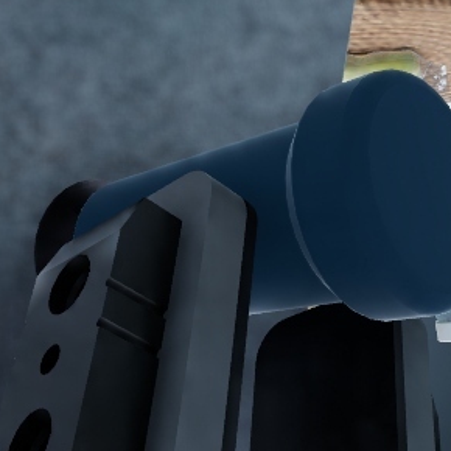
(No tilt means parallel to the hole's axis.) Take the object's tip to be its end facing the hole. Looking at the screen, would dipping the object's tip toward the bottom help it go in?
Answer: No

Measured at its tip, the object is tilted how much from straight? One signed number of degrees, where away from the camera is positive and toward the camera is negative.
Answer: -5.8°

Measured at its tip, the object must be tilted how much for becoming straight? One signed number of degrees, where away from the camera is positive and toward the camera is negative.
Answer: +5.8°
